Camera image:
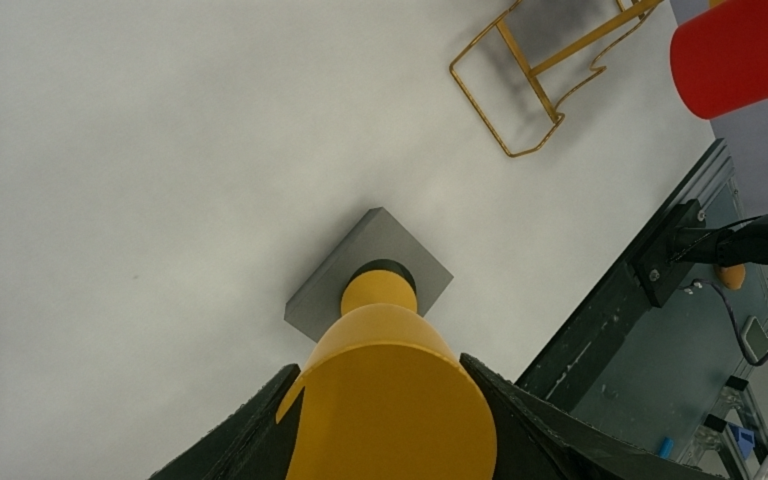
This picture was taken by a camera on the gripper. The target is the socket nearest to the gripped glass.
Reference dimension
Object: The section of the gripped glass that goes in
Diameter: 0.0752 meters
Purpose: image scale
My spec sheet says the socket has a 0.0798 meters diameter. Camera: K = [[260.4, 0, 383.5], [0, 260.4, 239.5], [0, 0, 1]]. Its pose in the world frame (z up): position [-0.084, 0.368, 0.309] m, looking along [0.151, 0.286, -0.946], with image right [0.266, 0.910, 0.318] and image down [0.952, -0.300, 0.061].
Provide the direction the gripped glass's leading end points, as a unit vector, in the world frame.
[0.09, 0.27, -0.96]
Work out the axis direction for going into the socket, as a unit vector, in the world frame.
[0.00, 0.00, -1.00]
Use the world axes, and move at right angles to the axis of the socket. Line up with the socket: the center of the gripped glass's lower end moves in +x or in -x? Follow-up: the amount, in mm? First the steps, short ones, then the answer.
Move right ≈ 7.6 mm, along [0.28, 0.96, 0.00]
Move down in the image ≈ -6.2 mm, along [0.96, -0.28, 0.00]
x: 7.6 × 0.28 + -6.2 × 0.96 = -3.8 mm
Answer: -x, 3.8 mm
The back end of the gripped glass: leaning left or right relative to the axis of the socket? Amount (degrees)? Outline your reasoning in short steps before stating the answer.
Leading end at [379, 307]
50 mm back along its center line: [380, 327]
If it were straight, that would be at [397, 326]
The difference has a component of 16.9 px left
At about 1.18 px/mm, that's 16.9 / 1.18 = 14.3 mm
Its back end leans asin(14.3 / 50) = 17° that way, so its leading end points right
Answer: left, 17°
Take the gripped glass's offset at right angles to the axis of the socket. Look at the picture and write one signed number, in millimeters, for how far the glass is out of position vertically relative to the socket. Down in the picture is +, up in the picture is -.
+6.2 mm
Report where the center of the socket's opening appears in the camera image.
[381, 296]
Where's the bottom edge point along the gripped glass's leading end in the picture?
[379, 344]
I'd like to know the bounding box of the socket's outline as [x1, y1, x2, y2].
[344, 259, 416, 333]
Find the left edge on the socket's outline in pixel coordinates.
[344, 300]
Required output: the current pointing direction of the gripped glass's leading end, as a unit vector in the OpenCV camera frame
[-0.03, -0.06, 1.00]
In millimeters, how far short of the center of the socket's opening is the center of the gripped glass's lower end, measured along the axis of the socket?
Unclear at this size: probably 0 to 24 mm. A closer look would settle it.
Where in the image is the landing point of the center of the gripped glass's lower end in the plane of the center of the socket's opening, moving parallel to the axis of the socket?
[375, 303]
